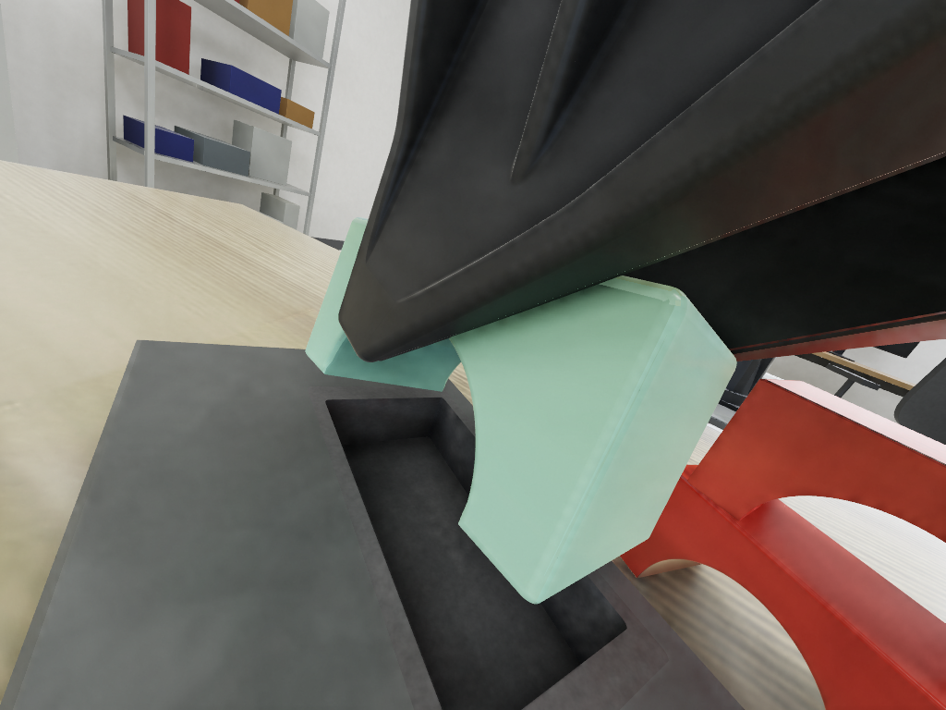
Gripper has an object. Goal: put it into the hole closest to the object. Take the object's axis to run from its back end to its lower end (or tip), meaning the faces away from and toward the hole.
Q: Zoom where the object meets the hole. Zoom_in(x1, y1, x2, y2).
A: zoom_in(180, 130, 760, 710)
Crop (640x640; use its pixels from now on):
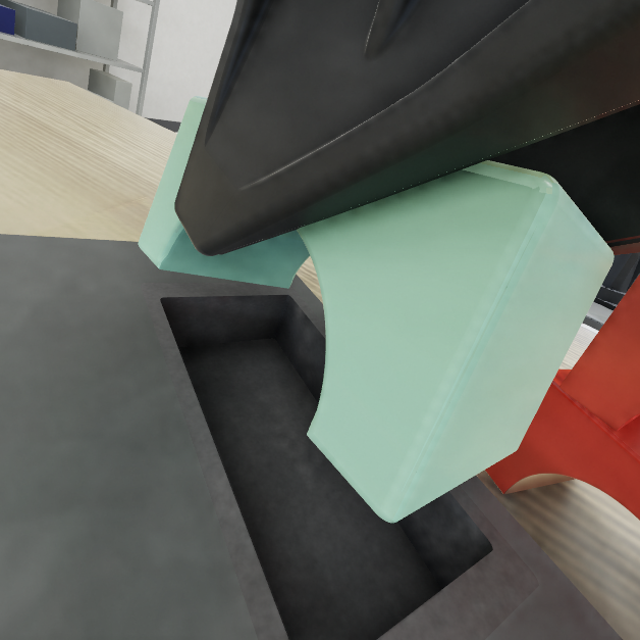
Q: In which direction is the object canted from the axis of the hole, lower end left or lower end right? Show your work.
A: Lower end at [293, 332]
10 mm back along its center line: [318, 273]
If it were straight, that would be at [314, 277]
The difference has a component of 2.4 px right
At about 6.76 px/mm, that's 2.4 / 6.76 = 0.4 mm
Its back end leans asin(0.4 / 10) = 2° that way, so its lower end points left
Final answer: Left
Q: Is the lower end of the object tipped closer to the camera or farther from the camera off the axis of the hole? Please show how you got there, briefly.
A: If it were straight, the object would be seen about 57° from end-on
It's seen about 70° from end-on
Its back end leans 70 - 57 = 13° farther from the camera, so its lower end points closer to the camera
Final answer: Closer
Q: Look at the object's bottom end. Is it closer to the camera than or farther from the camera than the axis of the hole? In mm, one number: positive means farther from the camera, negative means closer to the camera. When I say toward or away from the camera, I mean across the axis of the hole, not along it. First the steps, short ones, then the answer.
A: Lower end at [293, 332], hole at [294, 398]
Gap along the axis ≈ 12.8 mm
Pushed straight in, it lands at [271, 395]
Its miss has a component of 5.4 px closer to the camera
Scale that way ≈ 4.29 px/mm
Offset = 5.4 / 4.29 = 1.3 mm
Final answer: -1.3
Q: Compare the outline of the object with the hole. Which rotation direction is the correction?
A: Clockwise
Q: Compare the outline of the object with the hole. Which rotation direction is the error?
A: Counterclockwise
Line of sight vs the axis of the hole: 49°
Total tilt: 14°
